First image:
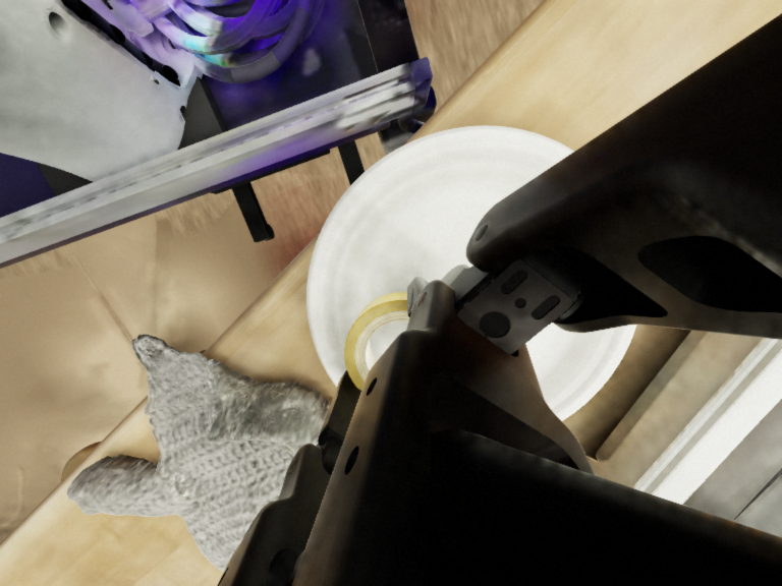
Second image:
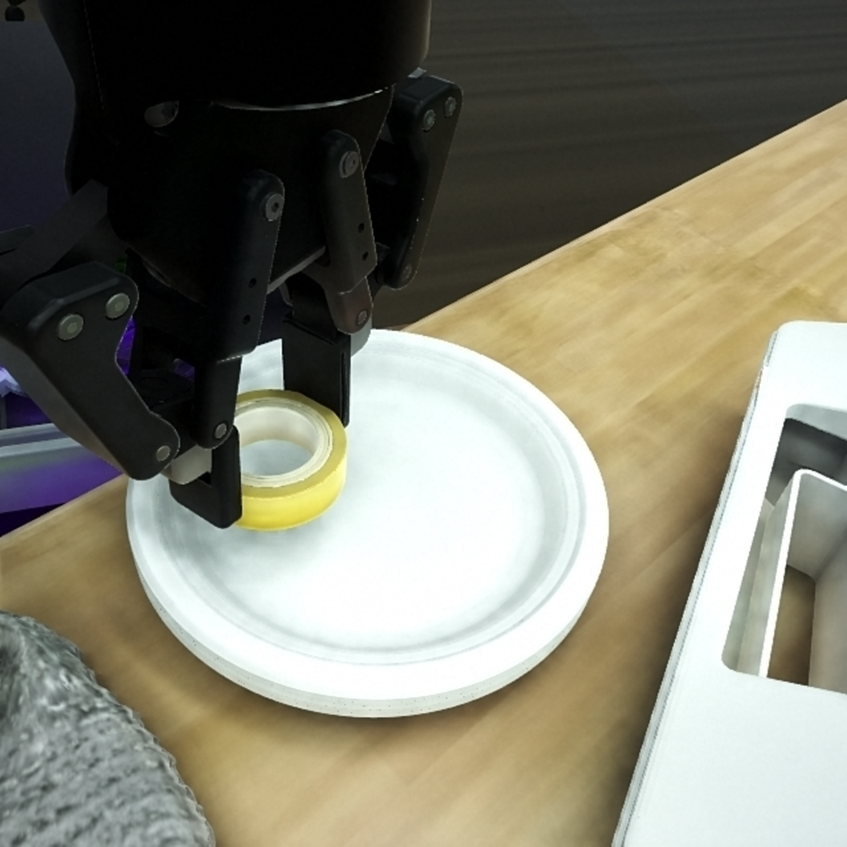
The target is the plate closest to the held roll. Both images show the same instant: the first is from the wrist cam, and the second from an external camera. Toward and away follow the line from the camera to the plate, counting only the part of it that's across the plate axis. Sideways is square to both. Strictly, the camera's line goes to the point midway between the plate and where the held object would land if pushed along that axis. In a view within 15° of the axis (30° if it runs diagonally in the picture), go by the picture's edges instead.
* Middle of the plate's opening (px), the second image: (374,472)
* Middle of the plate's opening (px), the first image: (472,311)
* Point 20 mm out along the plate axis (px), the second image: (378,428)
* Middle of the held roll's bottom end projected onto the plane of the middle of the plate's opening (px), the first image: (402,334)
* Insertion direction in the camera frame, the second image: [-0.10, 0.71, 0.70]
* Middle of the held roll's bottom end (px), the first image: (402,342)
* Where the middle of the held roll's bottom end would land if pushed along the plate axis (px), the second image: (271,493)
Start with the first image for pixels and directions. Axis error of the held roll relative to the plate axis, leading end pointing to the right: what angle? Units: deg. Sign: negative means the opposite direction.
0
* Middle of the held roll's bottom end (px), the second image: (271,473)
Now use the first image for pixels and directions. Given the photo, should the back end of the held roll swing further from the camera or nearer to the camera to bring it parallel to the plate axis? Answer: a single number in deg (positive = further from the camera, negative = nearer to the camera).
+1
